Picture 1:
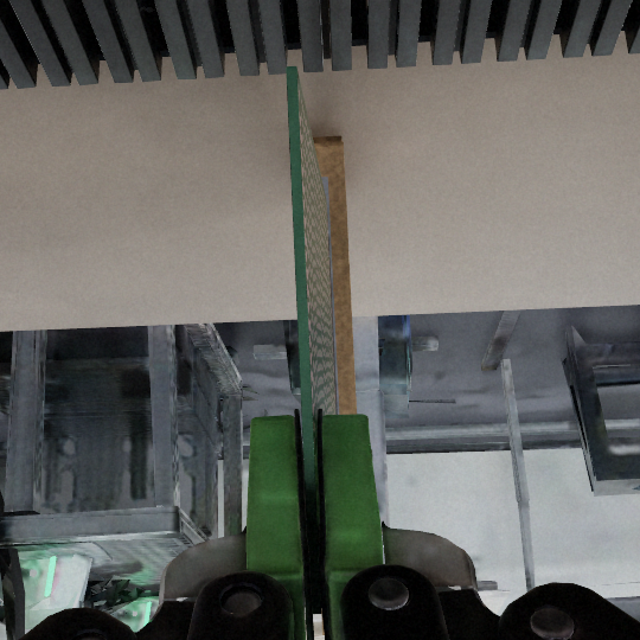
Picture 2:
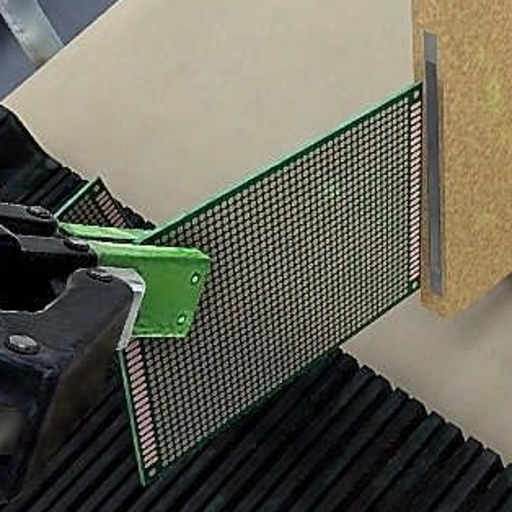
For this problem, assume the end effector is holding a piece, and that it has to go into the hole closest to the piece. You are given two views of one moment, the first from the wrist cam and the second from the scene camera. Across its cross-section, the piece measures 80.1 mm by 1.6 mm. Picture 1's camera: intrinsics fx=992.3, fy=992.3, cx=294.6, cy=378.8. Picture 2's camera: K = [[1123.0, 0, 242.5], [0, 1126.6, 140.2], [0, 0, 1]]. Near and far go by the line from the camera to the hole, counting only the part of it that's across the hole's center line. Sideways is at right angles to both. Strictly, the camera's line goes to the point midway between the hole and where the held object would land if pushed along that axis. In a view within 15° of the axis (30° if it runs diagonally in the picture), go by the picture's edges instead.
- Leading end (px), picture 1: (330, 349)
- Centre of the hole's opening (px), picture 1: (327, 364)
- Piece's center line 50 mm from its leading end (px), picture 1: (322, 347)
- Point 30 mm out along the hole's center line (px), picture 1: (325, 359)
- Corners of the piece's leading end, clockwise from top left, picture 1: (320, 199), (326, 199), (339, 498), (333, 499)
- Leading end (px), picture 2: (420, 189)
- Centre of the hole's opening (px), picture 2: (433, 173)
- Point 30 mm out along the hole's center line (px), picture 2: (369, 216)
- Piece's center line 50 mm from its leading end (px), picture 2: (311, 259)
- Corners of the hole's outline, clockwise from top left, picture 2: (425, 60), (436, 64), (440, 275), (430, 269)
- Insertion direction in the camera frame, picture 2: [0.75, -0.43, 0.51]
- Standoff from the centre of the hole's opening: 5.4 mm
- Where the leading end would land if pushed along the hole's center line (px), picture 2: (431, 182)
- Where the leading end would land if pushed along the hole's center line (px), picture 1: (330, 350)
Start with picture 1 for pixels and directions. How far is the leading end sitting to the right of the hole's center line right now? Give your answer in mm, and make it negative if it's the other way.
0.8
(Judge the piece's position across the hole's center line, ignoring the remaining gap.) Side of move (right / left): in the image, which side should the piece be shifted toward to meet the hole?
Left
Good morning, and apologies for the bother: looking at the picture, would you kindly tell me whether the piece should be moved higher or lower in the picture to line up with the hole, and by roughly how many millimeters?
Lower, by 3.8 mm
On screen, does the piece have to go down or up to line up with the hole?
Down
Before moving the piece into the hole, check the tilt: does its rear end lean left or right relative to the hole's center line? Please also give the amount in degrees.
Left, 1°
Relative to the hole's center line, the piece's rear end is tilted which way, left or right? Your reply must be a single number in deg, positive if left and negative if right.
1
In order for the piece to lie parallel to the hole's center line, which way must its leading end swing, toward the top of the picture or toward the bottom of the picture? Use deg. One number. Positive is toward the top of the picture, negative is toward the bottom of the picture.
-3
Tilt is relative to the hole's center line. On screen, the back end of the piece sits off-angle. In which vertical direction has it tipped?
Down
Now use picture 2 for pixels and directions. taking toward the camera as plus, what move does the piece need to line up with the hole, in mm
+3.4 mm
